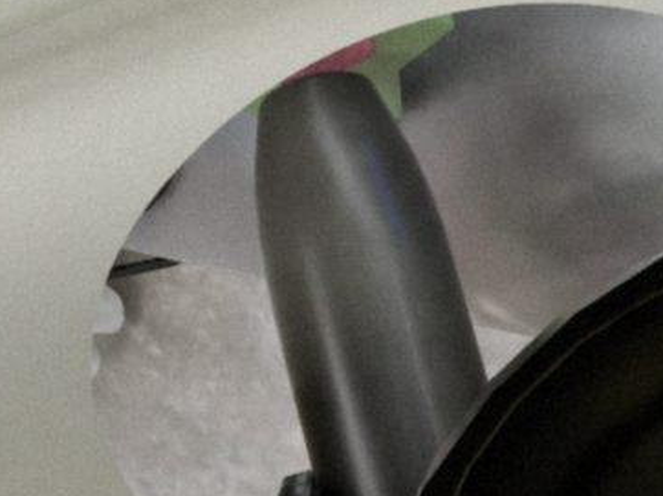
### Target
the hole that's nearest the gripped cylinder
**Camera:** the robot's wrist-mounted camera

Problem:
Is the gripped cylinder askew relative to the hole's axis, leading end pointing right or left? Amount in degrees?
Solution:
Left, 5°
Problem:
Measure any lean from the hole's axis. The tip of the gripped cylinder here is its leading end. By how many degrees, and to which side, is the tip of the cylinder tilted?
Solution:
5° to the left
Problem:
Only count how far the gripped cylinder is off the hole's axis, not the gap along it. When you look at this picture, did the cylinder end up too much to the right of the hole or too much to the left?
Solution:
right
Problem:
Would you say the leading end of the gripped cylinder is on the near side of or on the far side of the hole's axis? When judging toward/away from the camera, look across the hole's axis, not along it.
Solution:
Far side
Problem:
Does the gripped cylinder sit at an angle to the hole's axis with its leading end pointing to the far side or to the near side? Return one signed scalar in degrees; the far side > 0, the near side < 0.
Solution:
4
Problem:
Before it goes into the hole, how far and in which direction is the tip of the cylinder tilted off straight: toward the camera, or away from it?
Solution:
4° away from the camera
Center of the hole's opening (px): (296, 57)
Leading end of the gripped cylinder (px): (314, 91)
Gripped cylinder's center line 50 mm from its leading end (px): (371, 316)
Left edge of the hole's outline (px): (220, 69)
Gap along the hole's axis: 8 mm
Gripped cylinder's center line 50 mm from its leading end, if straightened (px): (349, 322)
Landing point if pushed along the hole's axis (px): (309, 58)
